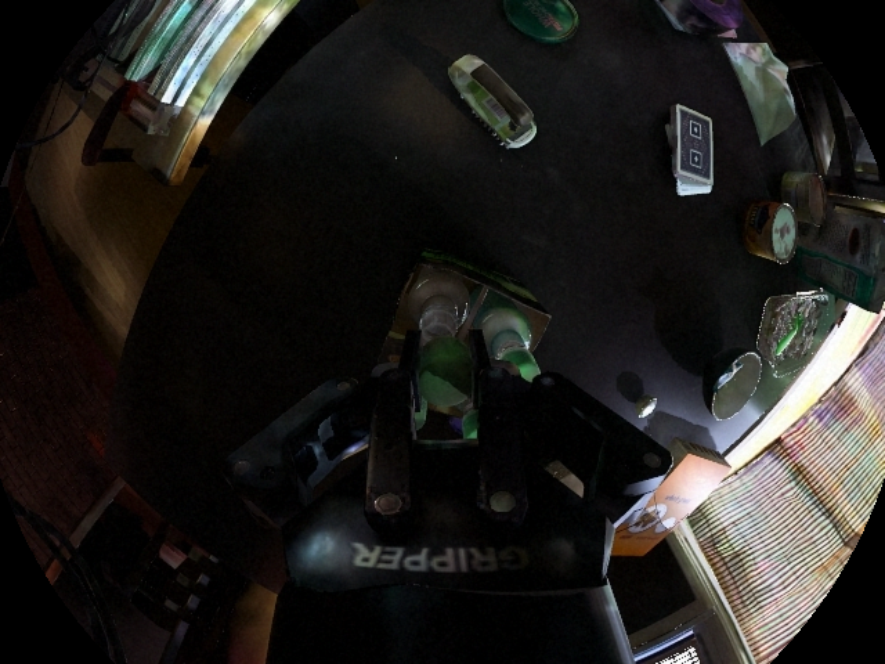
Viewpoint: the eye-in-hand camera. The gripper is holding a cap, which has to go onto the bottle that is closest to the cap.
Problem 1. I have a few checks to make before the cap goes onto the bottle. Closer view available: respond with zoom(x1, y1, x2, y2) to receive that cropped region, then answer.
zoom(390, 250, 530, 390)
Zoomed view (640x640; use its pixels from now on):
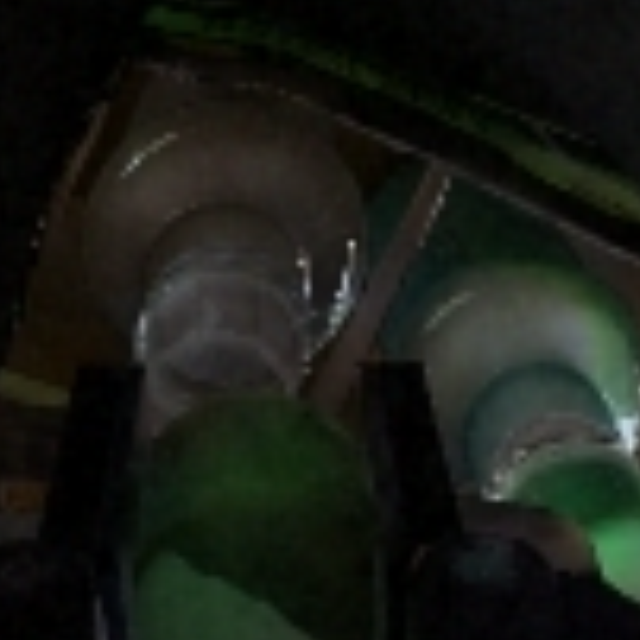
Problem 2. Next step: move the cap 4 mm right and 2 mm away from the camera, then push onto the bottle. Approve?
Not yet. That move goes the wrong way. Swing the cap's tail end 4° towards the camera, pivoting on its leading end. Move the cap 4 mm left and 2 mm away from the camera. Then guide it straight on.
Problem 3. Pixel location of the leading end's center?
(253, 493)
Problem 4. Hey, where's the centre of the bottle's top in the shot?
(218, 402)
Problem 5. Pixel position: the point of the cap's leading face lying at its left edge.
(137, 491)
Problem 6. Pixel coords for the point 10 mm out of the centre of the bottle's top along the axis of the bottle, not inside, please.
(217, 435)
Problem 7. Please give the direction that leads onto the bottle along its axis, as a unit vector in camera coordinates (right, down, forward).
[0.00, -0.38, 0.93]
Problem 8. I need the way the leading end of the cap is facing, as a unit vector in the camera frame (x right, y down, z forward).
[0.00, -0.44, 0.90]
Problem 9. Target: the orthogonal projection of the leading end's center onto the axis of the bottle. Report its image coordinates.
(214, 510)
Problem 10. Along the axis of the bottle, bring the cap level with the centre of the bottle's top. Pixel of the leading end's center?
(252, 387)
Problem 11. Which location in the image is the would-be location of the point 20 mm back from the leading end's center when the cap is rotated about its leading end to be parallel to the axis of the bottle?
(255, 588)
